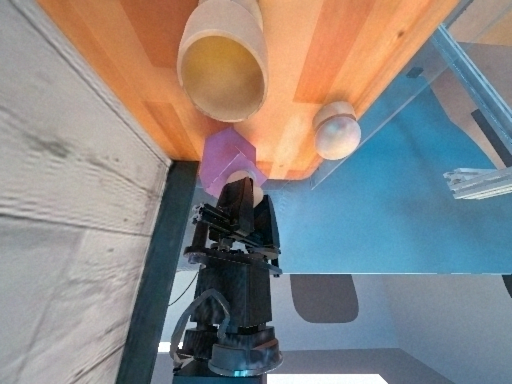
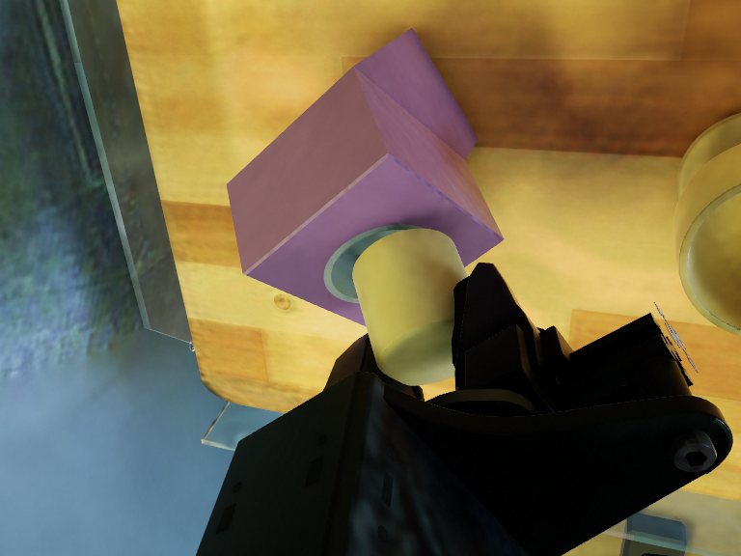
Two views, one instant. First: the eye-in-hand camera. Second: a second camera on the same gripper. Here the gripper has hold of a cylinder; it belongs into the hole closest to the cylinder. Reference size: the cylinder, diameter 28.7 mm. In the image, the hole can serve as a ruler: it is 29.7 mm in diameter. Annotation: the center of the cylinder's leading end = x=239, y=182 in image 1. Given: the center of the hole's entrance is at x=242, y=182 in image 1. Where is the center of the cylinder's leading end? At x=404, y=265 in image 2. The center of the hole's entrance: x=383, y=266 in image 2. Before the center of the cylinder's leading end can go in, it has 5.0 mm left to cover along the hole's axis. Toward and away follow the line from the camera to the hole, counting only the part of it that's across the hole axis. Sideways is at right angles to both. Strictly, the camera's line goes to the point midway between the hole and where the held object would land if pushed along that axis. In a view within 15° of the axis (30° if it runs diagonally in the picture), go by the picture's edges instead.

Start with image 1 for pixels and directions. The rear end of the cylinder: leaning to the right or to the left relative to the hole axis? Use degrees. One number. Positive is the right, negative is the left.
-1

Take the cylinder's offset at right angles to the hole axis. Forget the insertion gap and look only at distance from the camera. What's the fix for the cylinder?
Move it away from the camera.

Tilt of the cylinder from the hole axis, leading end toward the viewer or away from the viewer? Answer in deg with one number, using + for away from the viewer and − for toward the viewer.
-1

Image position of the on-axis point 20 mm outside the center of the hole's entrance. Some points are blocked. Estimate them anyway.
x=249, y=192

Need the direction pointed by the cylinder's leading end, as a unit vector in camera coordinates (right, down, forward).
[-0.41, -0.56, 0.72]

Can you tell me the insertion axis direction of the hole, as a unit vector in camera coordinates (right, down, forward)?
[-0.42, -0.54, 0.73]

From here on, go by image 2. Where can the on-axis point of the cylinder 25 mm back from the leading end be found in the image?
x=431, y=342

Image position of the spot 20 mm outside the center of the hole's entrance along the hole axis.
x=403, y=325

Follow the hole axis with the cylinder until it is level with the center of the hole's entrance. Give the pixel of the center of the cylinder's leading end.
x=399, y=251

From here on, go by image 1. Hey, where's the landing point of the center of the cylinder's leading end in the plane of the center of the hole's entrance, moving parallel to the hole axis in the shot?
x=237, y=180
